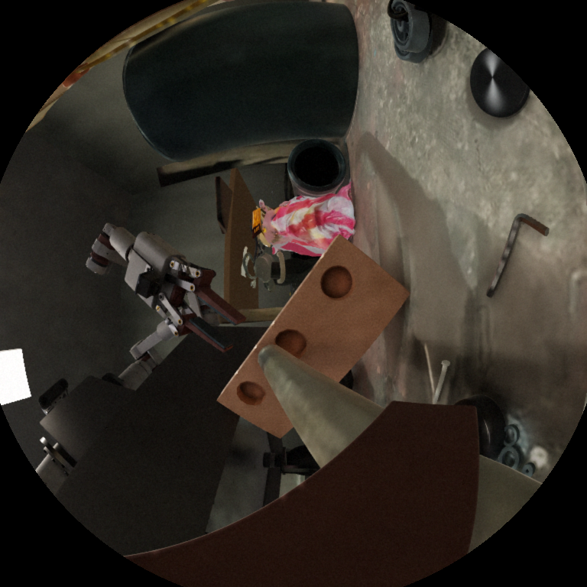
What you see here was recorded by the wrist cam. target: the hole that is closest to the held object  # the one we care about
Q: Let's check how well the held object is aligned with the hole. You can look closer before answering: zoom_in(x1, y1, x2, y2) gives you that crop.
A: zoom_in(170, 290, 330, 450)
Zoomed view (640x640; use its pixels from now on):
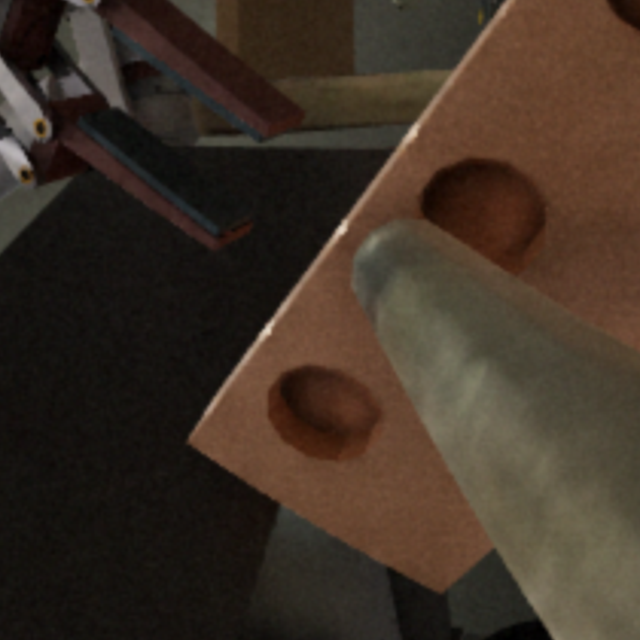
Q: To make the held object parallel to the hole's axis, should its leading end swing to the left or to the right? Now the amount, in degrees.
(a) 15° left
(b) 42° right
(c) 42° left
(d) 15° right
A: d
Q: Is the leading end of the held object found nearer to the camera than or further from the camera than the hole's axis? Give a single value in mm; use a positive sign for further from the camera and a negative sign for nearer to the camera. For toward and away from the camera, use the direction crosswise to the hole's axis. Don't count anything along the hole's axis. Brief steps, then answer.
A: Leading end at (406, 271), hole at (481, 221)
Gap along the axis ≈ 8.4 mm
Pushed straight in, it lands at (411, 257)
Its miss has a component of 52.7 px further from the camera
Scale that way ≈ 3.63 px/mm
Offset = 52.7 / 3.63 = 14.5 mm
=> 14.5
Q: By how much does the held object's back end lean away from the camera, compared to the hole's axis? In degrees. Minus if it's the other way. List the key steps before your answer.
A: Leading end at (406, 271)
50 mm back along its center line: (453, 330)
If it were straight, that would be at (368, 380)
The difference has a component of 60.3 px nearer to the camera
At about 4.38 px/mm, that's 60.3 / 4.38 = 13.8 mm
Its back end leans asin(13.8 / 50) = 16° that way, so its leading end points further from the camera
=> -16
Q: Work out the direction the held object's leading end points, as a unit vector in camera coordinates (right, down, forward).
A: [-0.27, 0.06, 0.96]
